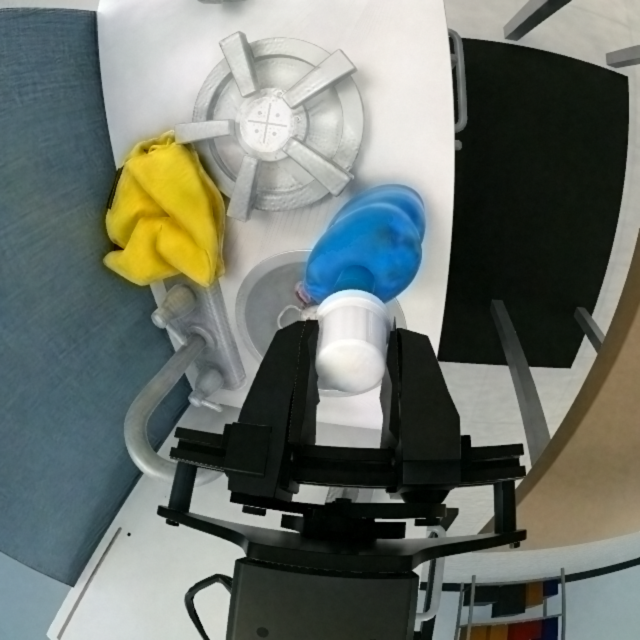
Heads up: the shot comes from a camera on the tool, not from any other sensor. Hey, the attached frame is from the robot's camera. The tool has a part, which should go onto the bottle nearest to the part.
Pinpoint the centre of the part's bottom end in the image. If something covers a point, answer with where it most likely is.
[352, 322]
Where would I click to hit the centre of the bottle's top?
[352, 295]
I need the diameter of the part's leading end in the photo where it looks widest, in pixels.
75 px
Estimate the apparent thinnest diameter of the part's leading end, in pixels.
63 px
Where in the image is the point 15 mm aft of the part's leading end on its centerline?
[351, 350]
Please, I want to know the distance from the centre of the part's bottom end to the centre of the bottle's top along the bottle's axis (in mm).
19.1 mm
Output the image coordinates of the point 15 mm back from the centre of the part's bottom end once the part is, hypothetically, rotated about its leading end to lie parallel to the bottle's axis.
[343, 349]
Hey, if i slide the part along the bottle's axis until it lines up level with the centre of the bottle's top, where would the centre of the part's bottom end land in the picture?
[361, 295]
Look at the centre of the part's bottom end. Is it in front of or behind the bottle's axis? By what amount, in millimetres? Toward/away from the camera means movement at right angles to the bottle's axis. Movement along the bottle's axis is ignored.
in front, 1.5 mm
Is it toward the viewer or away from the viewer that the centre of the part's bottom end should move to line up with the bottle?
away
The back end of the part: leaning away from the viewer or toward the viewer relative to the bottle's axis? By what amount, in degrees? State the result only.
toward, 2°
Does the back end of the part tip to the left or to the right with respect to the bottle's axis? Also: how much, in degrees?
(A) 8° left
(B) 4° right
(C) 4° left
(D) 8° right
D
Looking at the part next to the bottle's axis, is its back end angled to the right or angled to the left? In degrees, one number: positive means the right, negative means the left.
8
